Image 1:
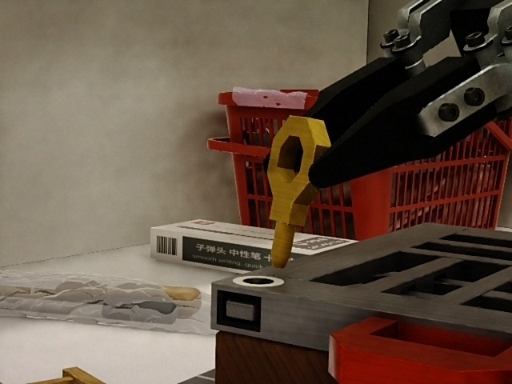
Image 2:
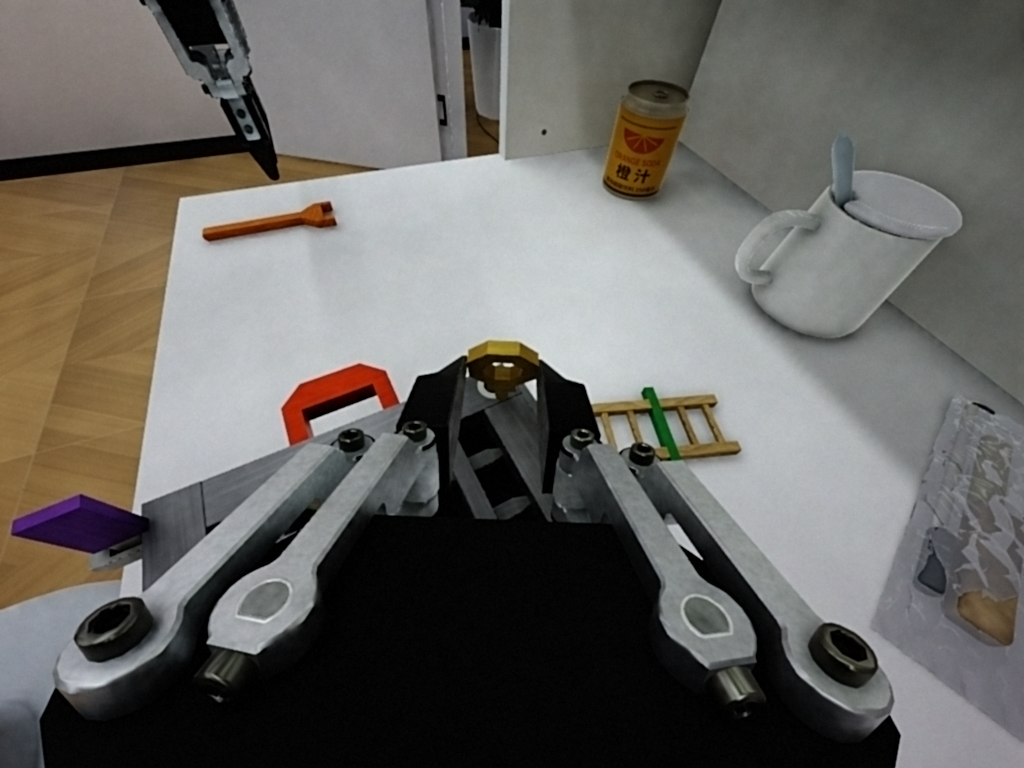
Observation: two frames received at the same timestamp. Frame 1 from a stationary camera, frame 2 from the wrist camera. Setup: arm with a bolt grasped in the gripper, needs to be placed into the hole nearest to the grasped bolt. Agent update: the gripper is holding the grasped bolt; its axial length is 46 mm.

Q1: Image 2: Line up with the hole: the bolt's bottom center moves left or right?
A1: left

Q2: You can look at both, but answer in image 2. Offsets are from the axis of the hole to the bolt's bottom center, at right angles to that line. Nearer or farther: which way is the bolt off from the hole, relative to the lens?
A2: Nearer

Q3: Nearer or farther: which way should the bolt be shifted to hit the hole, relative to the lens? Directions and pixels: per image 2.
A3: Farther

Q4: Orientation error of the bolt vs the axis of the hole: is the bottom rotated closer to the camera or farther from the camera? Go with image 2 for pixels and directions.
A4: farther

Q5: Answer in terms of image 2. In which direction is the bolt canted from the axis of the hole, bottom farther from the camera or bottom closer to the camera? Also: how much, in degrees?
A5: farther, 10.6°
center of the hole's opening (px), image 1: [258, 281]
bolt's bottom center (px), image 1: [278, 267]
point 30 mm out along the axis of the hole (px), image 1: [260, 179]
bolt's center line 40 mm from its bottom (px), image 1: [303, 136]
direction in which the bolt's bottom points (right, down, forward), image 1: [-0.19, 0.98, 0.04]
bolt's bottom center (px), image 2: [501, 397]
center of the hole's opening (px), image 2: [493, 384]
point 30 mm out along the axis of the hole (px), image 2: [494, 343]
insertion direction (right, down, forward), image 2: [-0.05, 0.57, 0.82]
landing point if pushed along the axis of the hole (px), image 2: [501, 400]
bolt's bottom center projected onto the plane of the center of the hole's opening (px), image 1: [277, 276]
